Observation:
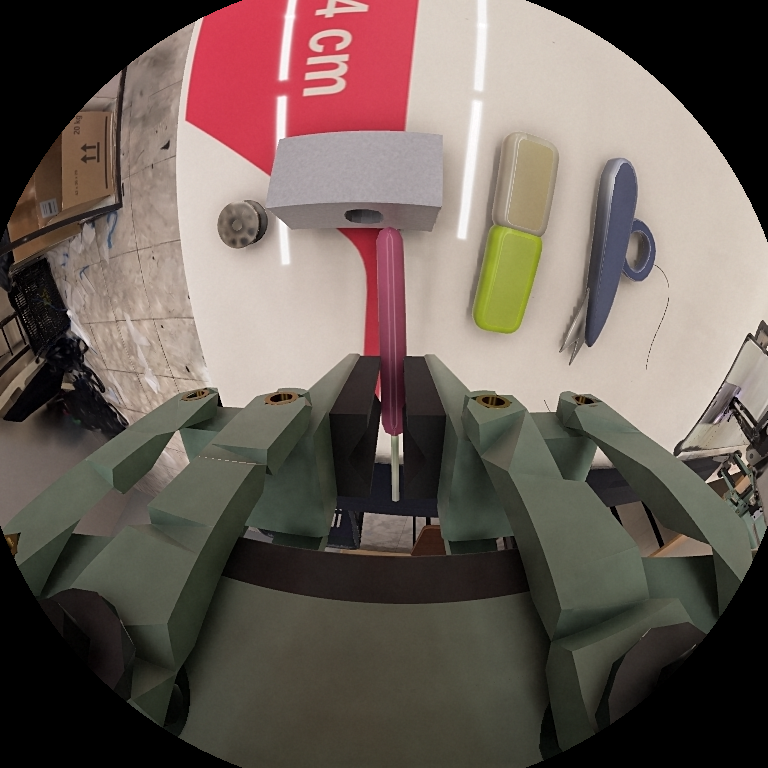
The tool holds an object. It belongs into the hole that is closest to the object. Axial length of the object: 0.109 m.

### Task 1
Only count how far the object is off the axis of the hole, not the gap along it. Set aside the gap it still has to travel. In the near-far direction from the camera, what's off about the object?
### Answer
It's too near the camera.
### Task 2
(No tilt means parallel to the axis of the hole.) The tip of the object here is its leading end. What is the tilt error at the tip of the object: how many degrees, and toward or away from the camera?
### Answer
2° away from the camera
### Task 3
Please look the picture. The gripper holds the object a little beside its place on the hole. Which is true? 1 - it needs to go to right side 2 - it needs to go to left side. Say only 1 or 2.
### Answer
2
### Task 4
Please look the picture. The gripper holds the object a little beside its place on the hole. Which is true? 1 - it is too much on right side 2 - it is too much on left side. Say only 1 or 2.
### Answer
1
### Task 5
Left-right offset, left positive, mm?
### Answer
-10.0 mm
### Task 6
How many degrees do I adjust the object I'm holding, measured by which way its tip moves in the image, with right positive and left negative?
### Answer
5°
